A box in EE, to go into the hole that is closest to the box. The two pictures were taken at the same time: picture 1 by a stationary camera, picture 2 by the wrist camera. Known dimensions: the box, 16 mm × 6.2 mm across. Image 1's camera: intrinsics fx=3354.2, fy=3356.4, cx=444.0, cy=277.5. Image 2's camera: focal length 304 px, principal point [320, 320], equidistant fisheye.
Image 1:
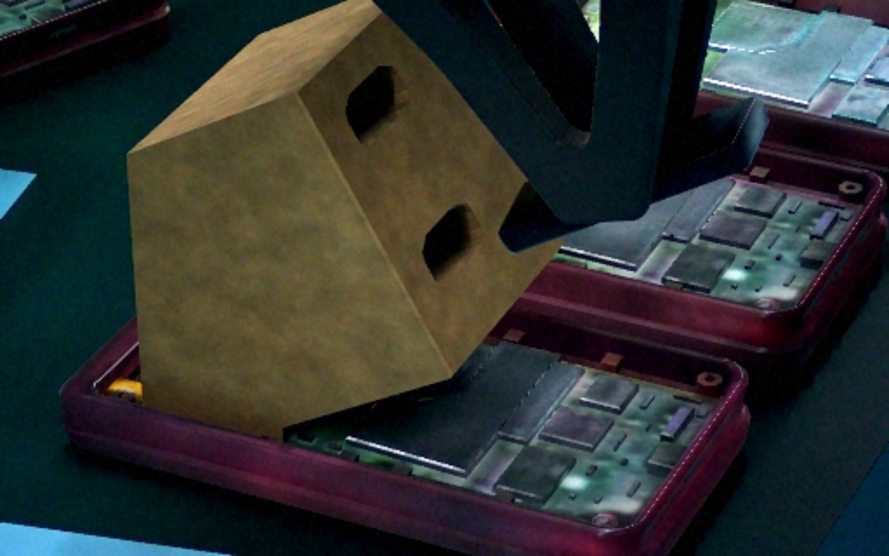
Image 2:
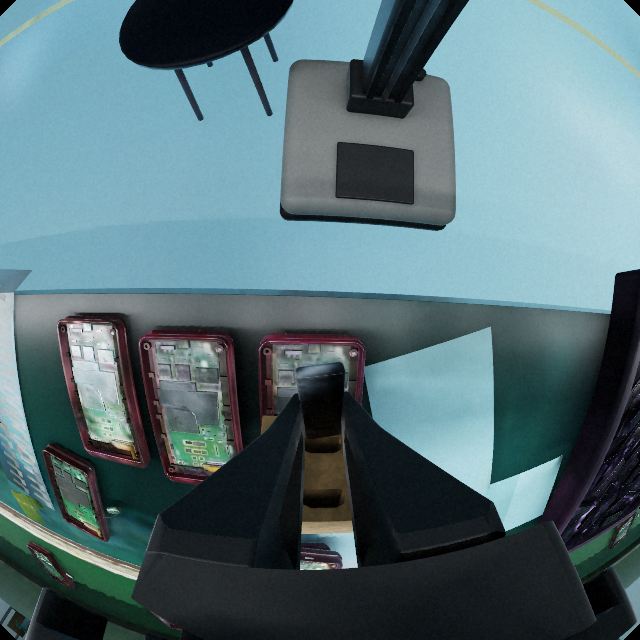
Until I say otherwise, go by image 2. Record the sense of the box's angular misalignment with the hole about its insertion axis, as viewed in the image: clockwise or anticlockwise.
anticlockwise
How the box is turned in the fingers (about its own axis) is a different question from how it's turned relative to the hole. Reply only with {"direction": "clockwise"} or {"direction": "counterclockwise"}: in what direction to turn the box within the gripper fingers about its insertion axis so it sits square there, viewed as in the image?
{"direction": "clockwise"}
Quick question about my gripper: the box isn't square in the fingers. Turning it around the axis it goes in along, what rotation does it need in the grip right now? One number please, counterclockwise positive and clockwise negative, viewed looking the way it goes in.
-7°
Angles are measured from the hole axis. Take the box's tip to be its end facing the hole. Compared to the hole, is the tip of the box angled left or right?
Right.
